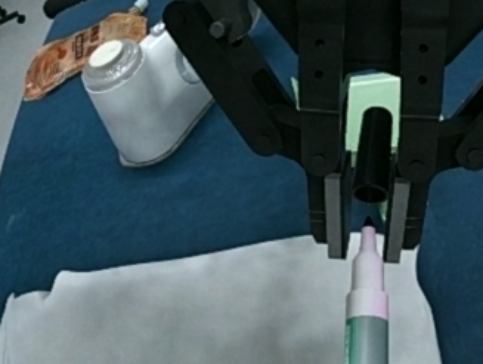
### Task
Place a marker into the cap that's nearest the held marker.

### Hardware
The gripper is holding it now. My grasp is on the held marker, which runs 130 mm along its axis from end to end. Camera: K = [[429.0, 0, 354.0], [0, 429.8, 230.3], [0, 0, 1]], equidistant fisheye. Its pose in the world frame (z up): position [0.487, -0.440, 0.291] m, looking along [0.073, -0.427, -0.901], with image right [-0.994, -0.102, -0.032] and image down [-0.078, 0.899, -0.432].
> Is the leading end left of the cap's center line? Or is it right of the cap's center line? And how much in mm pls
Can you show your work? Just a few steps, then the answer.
Leading end at [368, 217], cap at [370, 194]
Gap along the axis ≈ 10.5 mm
Pushed straight in, it lands at [370, 194]
Its miss has a component of 0.8 px right
Scale that way ≈ 2.48 px/mm
Offset = 0.8 / 2.48 = 0.3 mm
Answer: right, 0.3 mm

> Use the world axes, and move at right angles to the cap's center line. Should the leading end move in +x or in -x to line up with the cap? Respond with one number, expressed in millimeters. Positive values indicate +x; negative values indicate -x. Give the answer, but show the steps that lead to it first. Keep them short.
Move right ≈ -0.3 mm, along [-1.00, 0.00, -0.05]
Move away from the camera ≈ 0.3 mm, along [0.05, 0.02, -1.00]
x: -0.3 × -1.0 + 0.3 × 0.05 = 0.3 mm
Answer: 0.3

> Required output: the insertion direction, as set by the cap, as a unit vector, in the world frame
[0.00, -1.00, -0.02]

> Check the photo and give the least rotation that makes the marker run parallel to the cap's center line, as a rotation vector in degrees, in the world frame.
[-7, 0, -4]

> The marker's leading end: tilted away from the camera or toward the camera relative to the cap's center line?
away

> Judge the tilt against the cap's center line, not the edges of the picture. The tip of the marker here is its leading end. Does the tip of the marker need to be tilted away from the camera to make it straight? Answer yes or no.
no

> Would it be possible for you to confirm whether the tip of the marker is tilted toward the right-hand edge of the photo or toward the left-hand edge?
It is tilted toward the left-hand edge.

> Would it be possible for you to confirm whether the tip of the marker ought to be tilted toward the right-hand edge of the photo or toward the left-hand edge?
It ought to be tilted toward the right-hand edge.

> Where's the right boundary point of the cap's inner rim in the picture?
[385, 196]

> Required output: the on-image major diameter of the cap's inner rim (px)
31 px

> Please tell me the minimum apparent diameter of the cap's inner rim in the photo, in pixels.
16 px

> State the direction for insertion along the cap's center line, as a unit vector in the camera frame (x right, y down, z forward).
[0.10, -0.89, 0.45]

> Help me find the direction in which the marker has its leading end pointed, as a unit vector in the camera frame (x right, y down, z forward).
[0.03, -0.84, 0.55]

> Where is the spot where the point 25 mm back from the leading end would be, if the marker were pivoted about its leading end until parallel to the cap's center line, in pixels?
[362, 277]

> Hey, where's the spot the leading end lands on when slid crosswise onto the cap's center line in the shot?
[367, 217]
